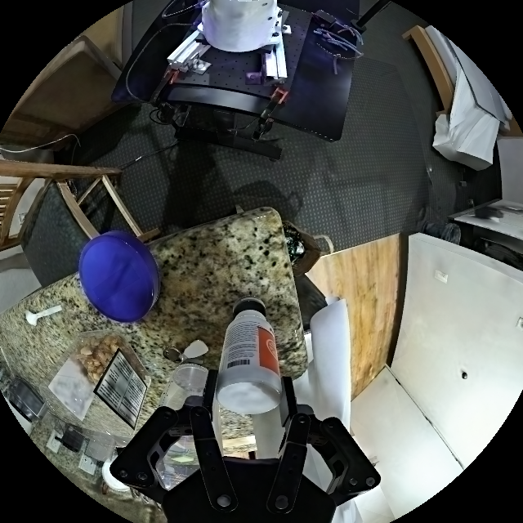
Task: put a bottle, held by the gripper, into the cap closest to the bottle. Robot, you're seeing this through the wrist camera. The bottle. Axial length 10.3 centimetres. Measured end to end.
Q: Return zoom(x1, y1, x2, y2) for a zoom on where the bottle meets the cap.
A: zoom(180, 260, 330, 410)
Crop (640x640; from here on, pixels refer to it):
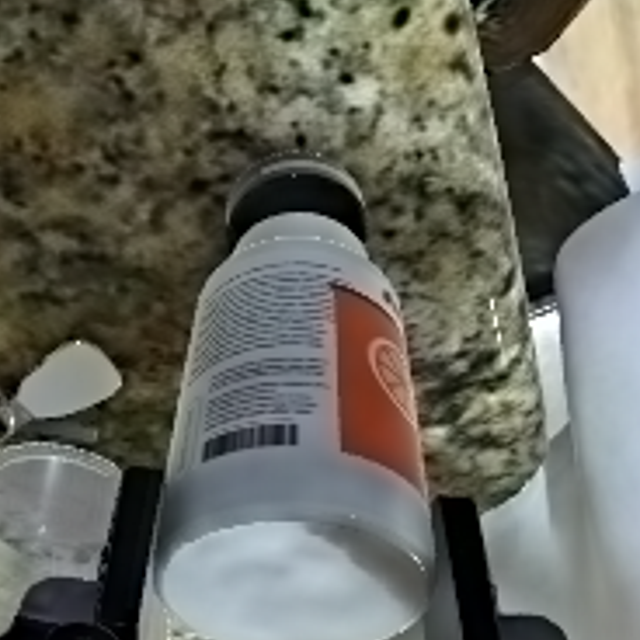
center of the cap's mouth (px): (298, 234)
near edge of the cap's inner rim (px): (289, 177)
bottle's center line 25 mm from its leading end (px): (298, 328)
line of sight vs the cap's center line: 33.5°
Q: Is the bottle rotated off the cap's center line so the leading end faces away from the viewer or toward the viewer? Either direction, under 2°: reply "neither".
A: neither
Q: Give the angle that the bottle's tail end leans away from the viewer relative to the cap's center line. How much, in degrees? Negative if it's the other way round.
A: -1.4
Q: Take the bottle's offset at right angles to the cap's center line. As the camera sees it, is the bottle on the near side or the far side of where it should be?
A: the far side
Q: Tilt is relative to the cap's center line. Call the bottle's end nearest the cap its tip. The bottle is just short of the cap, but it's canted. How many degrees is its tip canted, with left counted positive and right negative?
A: -5.7°
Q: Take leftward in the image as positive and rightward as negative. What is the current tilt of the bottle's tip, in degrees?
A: -5.7°
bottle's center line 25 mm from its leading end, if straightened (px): (309, 328)
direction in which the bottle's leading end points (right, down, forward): [-0.03, -0.30, 0.95]
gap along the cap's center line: 12.7 mm
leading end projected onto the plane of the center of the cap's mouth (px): (296, 244)
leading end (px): (300, 270)
